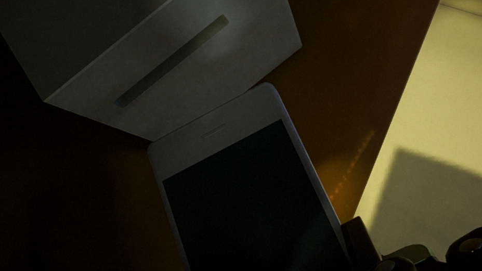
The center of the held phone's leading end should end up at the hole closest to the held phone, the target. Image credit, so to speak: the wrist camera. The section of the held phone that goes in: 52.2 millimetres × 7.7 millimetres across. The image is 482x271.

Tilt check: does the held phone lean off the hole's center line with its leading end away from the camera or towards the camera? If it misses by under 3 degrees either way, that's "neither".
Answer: Away

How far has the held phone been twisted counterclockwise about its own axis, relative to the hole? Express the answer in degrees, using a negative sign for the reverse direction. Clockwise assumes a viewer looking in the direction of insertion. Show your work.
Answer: Across its leading end, its midline runs from (151, 145) to (271, 83)
Matched to the hole, that would run from (150, 145) to (271, 83)
So it's rolled about 0°
Answer: 0

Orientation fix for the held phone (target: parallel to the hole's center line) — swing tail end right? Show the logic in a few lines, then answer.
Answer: Leading end at (210, 114)
50 mm back along its center line: (261, 242)
If it were straight, that would be at (292, 227)
The difference has a component of 33.8 px left
At about 3.05 px/mm, that's 33.8 / 3.05 = 11.1 mm
Its tail end leans asin(11.1 / 50) = 13° that way, so its leading end points right
Answer: Yes
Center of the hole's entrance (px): (171, 62)
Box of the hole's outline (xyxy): [111, 13, 229, 108]
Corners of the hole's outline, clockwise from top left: (111, 103), (223, 13), (229, 22), (123, 108)
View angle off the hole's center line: 62 degrees
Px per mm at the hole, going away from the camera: 1.2
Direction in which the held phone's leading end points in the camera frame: [-0.37, -0.83, 0.42]
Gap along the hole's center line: 26.3 mm
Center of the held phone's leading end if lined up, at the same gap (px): (210, 114)
